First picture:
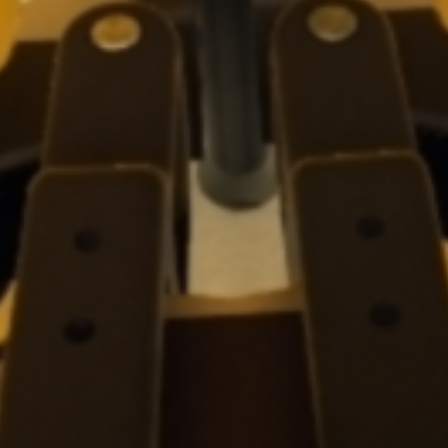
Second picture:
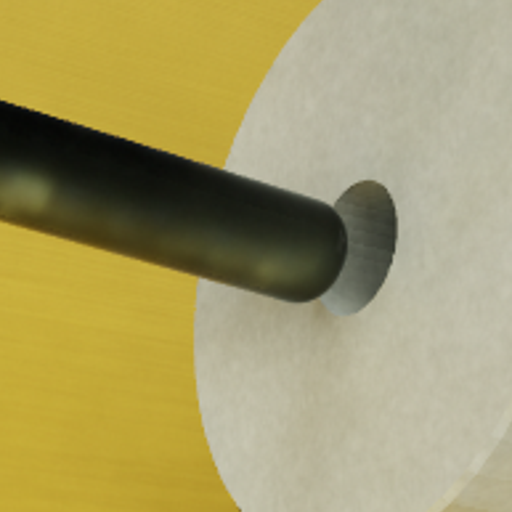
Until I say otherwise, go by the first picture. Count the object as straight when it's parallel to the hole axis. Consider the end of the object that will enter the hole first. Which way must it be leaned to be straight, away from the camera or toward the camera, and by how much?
Toward the camera, 4°
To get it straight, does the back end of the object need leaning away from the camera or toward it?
Away from the camera
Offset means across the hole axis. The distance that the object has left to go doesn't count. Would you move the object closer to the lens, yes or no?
Yes
